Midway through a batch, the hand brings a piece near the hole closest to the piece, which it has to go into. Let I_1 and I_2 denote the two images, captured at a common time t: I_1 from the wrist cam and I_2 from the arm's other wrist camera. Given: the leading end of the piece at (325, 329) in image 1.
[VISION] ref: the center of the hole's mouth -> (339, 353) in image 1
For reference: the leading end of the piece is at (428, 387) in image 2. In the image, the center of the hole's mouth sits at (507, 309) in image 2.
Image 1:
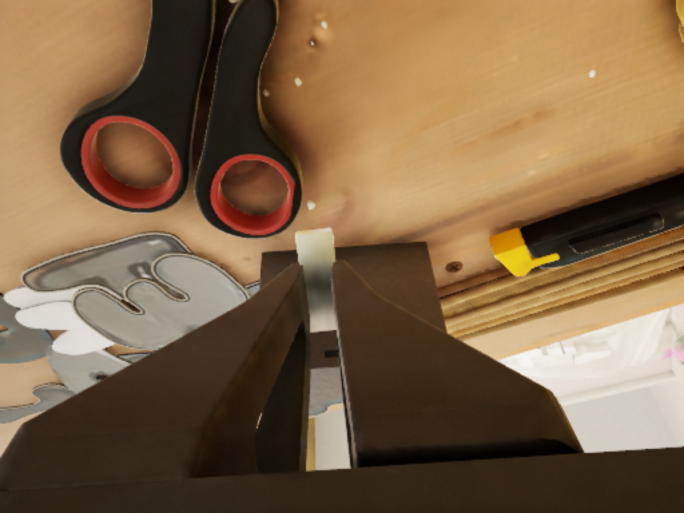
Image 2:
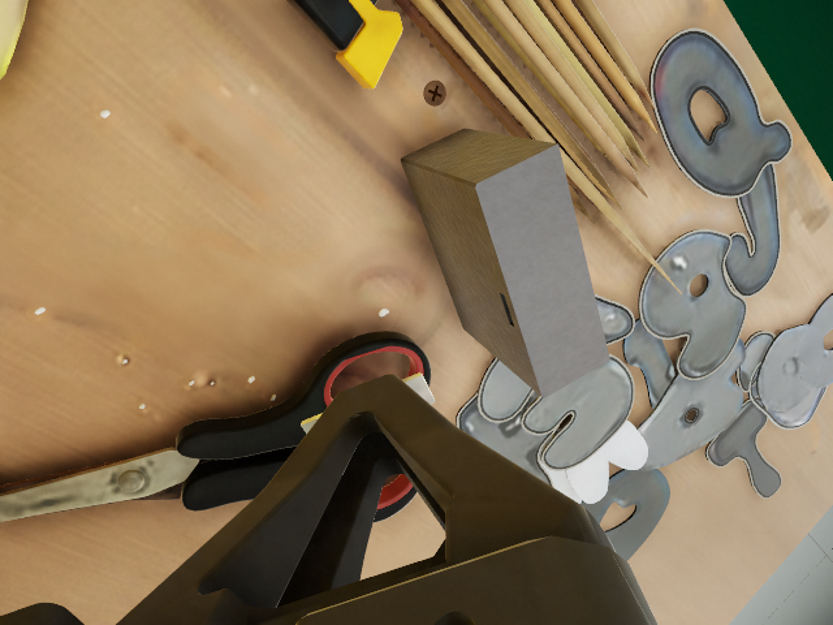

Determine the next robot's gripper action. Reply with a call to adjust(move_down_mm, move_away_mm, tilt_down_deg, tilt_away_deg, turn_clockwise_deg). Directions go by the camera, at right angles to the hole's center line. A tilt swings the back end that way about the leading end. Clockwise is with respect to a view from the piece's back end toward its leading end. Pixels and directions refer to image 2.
adjust(-7.1, 5.2, 6, -12, -1)
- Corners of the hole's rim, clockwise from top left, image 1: (324, 350), (355, 348), (355, 355), (324, 357)
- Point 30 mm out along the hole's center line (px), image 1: (335, 294)
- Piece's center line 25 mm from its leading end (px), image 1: (315, 248)
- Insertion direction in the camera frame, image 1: [0.03, 0.66, 0.75]
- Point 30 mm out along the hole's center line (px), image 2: (399, 367)
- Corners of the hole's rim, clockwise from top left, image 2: (499, 292), (504, 295), (514, 327), (509, 323)
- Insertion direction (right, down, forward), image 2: [0.87, -0.46, 0.17]
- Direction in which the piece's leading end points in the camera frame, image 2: [0.92, -0.39, -0.05]
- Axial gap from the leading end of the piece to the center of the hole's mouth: 2.67 cm
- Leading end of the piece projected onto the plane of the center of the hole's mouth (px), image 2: (527, 332)
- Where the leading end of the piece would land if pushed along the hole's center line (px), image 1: (331, 378)
